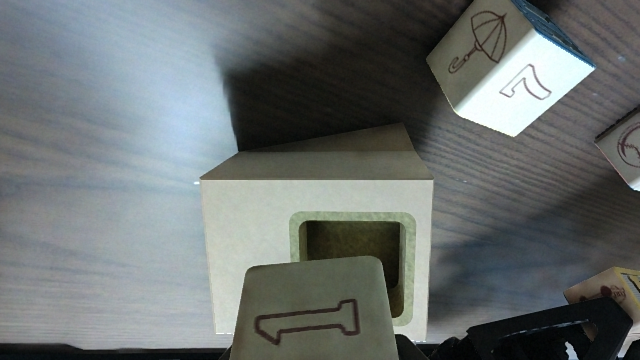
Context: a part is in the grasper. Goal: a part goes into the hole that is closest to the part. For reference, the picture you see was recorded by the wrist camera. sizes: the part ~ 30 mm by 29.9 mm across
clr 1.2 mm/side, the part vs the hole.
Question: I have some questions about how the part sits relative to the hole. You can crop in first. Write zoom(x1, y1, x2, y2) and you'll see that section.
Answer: zoom(190, 40, 510, 360)
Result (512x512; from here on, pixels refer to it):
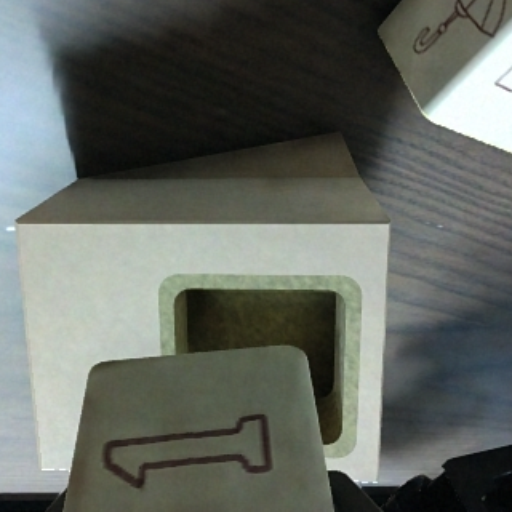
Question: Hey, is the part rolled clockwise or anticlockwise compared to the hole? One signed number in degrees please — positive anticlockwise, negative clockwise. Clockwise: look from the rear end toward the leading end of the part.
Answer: 5
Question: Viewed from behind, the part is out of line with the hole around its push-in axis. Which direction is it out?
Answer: Counterclockwise
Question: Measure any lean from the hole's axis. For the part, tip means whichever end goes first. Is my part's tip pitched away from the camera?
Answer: No.
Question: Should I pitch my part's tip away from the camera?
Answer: Yes.
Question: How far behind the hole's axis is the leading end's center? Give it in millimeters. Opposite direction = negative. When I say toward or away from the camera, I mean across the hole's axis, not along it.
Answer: -5.8
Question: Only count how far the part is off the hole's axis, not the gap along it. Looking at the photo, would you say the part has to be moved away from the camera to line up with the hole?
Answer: Yes
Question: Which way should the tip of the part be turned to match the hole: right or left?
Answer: Right
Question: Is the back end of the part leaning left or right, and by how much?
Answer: Right, 7°
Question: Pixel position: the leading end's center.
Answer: [207, 422]
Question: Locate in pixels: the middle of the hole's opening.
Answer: [258, 368]
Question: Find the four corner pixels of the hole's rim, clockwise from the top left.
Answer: [172, 288], [346, 290], [341, 445], [178, 440]
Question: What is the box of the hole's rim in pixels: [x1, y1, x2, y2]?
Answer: [172, 288, 346, 445]
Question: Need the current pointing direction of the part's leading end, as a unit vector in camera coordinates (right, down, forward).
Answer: [-0.01, -0.58, 0.81]
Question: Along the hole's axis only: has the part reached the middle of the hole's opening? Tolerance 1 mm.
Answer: No
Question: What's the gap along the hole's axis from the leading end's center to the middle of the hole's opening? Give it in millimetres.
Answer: 30.2 mm
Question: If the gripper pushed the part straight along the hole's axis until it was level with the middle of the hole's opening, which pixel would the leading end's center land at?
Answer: [222, 336]
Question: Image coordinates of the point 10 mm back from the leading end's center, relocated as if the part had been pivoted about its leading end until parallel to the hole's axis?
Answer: [200, 463]
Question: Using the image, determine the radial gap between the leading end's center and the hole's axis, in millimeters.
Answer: 9.6 mm
